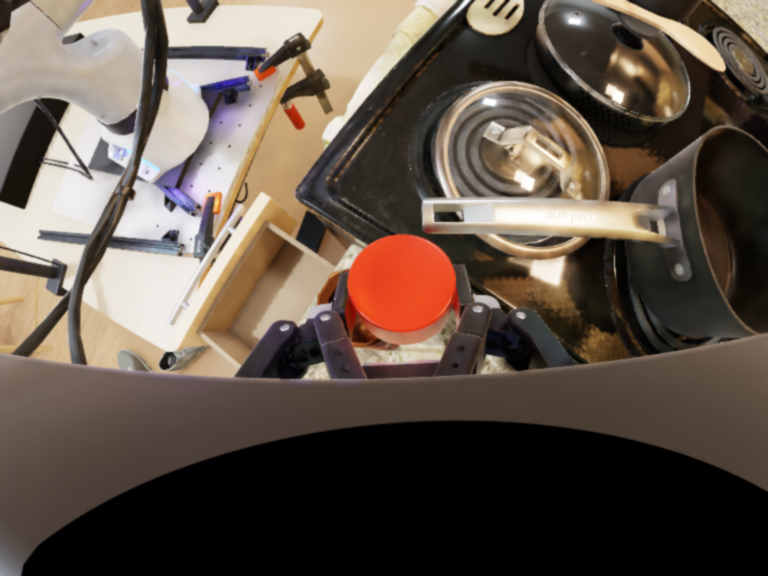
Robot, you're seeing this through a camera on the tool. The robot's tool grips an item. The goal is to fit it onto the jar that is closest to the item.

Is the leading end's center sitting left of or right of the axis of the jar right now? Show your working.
Leading end at x=404, y=299, jar at x=354, y=308
Gap along the axis ≈ 13.1 mm
Pushed straight on, it lands at x=404, y=300
Its miss has a component of 50.3 px right
Scale that way ≈ 1.64 px/mm
Offset = 50.3 / 1.64 = 30.7 mm
=> right
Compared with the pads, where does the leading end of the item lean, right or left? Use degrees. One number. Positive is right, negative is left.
0
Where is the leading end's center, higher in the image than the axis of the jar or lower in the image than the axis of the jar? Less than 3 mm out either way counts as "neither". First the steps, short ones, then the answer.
Leading end at x=404, y=299, jar at x=354, y=308
Gap along the axis ≈ 13.1 mm
Pushed straight on, it lands at x=404, y=300
Its miss has a component of 7.0 px up in the image
Scale that way ≈ 1.64 px/mm
Offset = 7.0 / 1.64 = 4.3 mm
=> higher
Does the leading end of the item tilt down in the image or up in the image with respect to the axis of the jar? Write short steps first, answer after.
Leading end at x=404, y=299
20 mm back along its center line: x=402, y=286
If it were straight, that would be at x=403, y=297
The difference has a component of 10.7 px up in the image
At about 1.93 px/mm, that's 10.7 / 1.93 = 5.5 mm
Its tail end leans asin(5.5 / 20) = 16° that way, so its leading end points down in the image
=> down
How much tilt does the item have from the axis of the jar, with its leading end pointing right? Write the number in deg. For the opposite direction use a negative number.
2
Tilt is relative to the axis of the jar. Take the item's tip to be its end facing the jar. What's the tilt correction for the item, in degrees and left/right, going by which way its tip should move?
2° left
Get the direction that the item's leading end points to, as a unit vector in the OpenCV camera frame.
[0.11, 0.37, 0.92]
